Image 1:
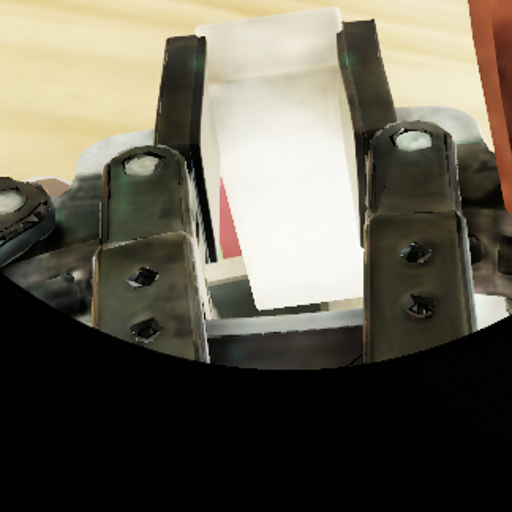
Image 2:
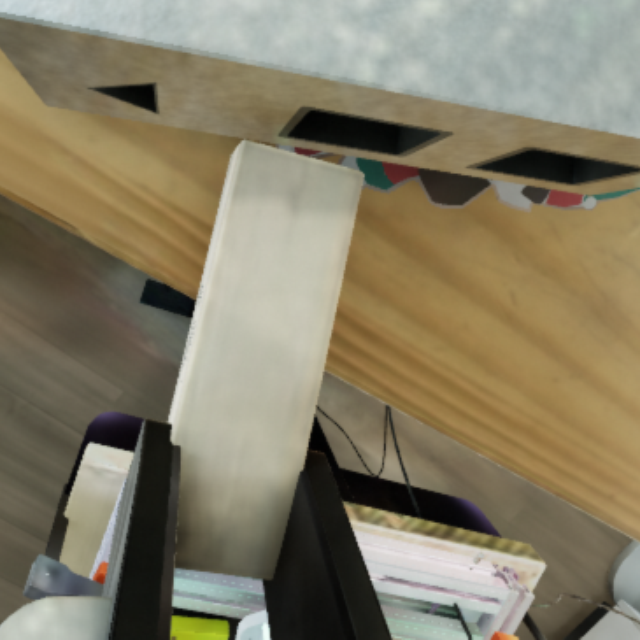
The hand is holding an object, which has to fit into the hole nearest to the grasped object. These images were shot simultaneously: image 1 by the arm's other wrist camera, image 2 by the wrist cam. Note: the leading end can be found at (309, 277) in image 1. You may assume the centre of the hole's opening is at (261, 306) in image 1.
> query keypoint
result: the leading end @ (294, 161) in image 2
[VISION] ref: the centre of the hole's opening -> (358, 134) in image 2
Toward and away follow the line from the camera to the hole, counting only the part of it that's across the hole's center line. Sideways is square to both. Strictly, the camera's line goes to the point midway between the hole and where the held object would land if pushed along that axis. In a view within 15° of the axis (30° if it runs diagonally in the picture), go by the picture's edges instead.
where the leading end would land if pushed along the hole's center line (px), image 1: (316, 292)
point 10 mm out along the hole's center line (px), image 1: (251, 287)
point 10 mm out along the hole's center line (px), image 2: (355, 181)
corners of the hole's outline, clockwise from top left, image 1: (202, 287), (314, 264), (323, 326), (207, 349)
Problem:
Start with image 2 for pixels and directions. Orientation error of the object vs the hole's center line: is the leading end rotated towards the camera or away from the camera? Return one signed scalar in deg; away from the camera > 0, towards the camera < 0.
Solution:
-1
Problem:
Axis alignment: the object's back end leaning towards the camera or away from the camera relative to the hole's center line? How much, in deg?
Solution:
away, 1°
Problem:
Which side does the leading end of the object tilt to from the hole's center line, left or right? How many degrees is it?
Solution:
right, 7°
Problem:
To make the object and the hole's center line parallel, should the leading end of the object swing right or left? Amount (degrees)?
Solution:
left, 7°
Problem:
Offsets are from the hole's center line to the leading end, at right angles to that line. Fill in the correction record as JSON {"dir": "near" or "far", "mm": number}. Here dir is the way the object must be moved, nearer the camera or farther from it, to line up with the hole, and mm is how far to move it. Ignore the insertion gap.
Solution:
{"dir": "far", "mm": 3.7}
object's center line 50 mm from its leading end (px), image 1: (285, 138)
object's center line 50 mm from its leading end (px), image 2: (239, 410)
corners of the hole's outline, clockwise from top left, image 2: (310, 109), (443, 133), (398, 155), (286, 136)
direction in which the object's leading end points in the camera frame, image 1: [0.09, 0.54, 0.84]
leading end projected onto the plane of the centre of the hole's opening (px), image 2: (298, 125)
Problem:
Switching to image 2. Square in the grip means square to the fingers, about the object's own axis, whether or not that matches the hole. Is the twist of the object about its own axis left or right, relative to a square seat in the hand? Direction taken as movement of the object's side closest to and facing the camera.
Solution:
left
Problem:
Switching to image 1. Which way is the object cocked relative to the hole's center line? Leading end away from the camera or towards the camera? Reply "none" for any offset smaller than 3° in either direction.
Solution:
none
